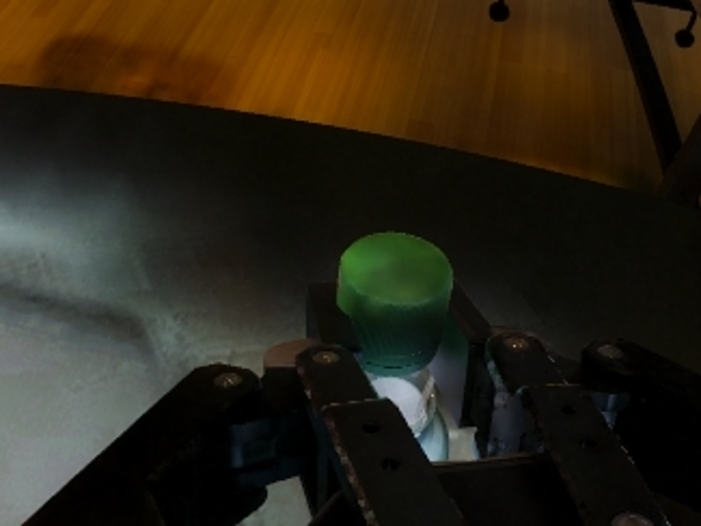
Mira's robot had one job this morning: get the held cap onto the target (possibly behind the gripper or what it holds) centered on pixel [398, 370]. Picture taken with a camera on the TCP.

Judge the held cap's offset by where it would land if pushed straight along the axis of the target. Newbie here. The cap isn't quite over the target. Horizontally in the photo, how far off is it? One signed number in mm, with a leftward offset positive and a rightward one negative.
+4.3 mm
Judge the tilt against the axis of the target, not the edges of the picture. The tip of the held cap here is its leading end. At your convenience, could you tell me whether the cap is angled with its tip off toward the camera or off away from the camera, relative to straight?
Toward
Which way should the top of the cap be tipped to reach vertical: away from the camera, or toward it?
toward
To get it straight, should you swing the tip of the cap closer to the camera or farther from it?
farther
